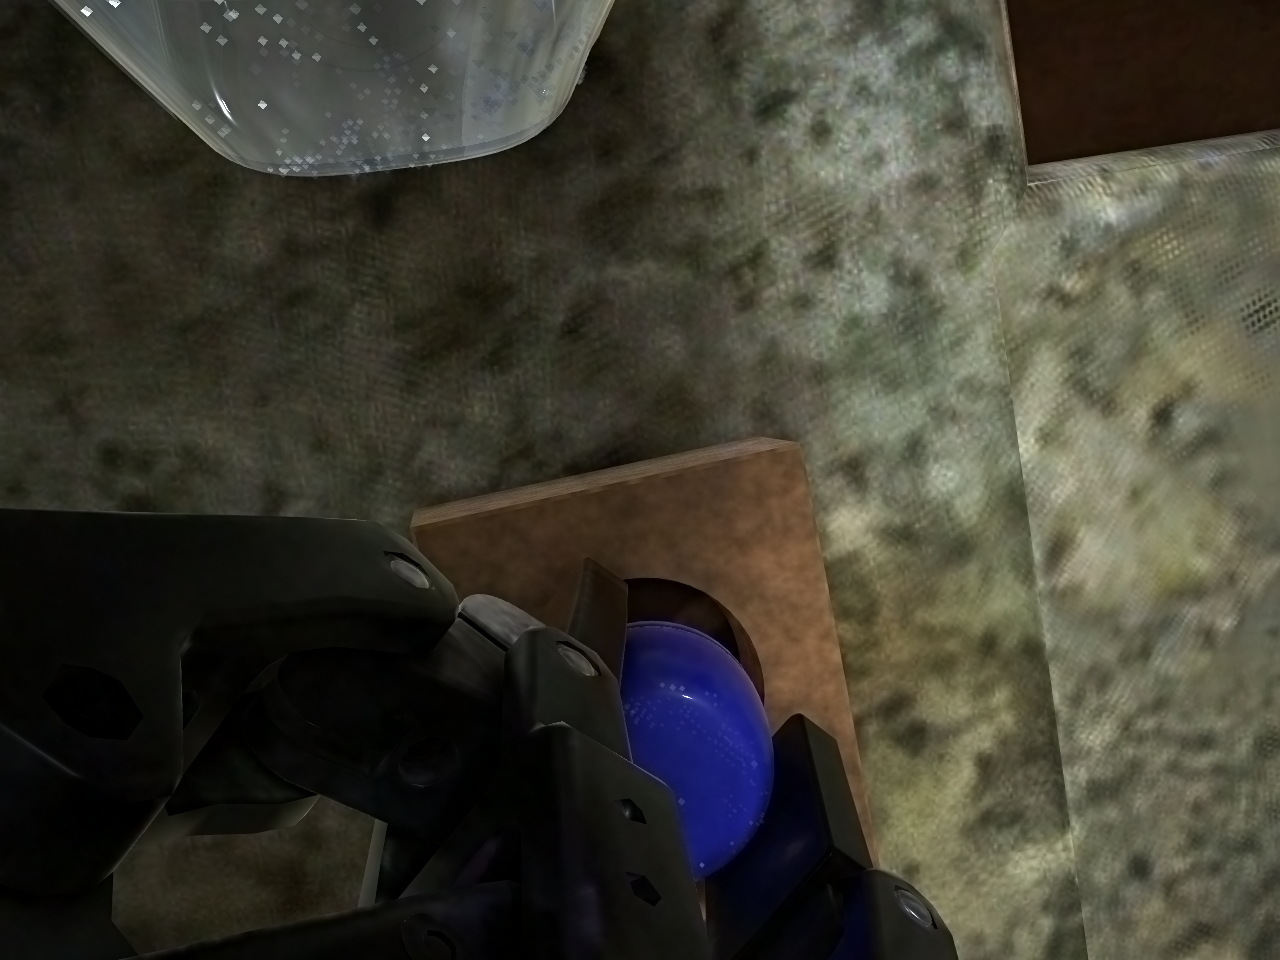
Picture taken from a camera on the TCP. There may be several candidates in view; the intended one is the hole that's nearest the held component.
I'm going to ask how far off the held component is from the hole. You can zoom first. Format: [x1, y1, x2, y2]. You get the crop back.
[390, 540, 810, 960]
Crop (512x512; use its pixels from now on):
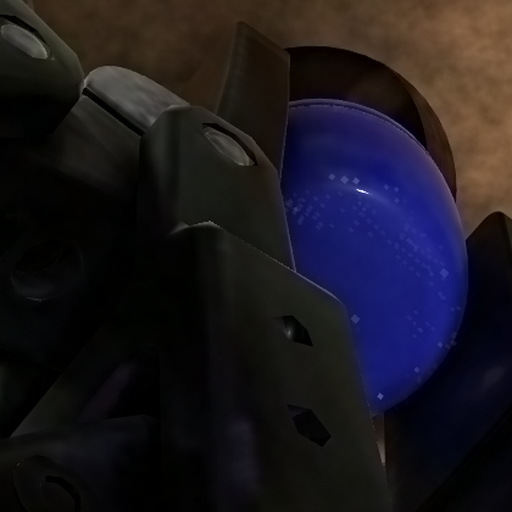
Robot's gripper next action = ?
Swing the held component's back end 9° right and 8° up in the image, pivoting on its leading end. Then guide it straight in.
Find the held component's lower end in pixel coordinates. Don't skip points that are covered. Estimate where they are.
(319, 214)
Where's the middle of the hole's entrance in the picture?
(308, 198)
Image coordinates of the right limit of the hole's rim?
(457, 191)
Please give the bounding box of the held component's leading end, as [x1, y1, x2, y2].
[193, 95, 445, 329]
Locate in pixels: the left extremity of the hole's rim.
(154, 204)
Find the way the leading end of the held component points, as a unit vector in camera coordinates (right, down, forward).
[0.01, -0.21, 0.98]
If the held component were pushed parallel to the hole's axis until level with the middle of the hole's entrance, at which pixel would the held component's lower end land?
(308, 197)
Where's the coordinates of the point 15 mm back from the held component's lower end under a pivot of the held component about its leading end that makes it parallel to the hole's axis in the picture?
(343, 252)
